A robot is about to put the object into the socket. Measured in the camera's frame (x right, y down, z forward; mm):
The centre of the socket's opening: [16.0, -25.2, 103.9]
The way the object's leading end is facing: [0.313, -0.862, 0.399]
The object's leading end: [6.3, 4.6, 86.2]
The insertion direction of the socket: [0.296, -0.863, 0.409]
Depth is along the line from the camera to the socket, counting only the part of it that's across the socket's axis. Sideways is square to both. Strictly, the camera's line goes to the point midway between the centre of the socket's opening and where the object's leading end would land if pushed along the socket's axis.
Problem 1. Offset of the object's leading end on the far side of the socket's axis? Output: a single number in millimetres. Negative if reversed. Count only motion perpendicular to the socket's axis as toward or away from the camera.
-3.2
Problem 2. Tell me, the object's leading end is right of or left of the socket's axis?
right
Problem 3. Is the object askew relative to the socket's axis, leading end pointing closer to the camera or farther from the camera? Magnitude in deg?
1 deg closer
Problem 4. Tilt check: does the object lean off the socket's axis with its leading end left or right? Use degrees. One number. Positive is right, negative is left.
+1
